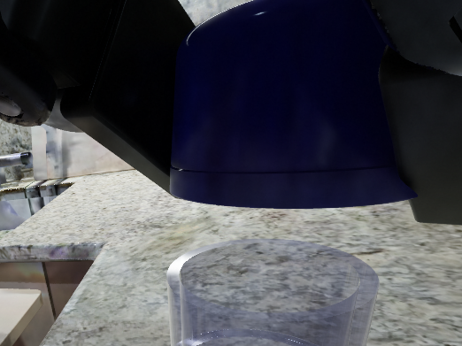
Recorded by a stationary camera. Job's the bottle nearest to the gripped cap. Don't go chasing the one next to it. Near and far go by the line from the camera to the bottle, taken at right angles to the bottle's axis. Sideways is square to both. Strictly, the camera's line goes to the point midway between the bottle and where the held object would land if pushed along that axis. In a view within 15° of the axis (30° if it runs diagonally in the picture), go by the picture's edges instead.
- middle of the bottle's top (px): (260, 271)
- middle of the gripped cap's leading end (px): (280, 188)
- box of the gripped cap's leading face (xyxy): [170, 175, 427, 209]
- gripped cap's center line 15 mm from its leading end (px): (296, 74)
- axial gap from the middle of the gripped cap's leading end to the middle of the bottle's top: 9 mm
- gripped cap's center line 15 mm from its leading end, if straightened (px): (288, 75)
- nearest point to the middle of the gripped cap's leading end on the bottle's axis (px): (263, 210)

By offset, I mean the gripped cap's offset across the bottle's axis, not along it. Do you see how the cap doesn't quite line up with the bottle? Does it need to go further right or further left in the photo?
It needs to go further left.

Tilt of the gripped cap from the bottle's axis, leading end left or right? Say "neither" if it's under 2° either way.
left

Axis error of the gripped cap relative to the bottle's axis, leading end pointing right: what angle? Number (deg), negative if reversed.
-3

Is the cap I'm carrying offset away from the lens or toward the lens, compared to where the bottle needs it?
It's offset away from the lens.

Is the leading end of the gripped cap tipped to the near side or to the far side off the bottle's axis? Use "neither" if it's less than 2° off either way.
near side
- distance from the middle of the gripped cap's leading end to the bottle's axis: 10 mm
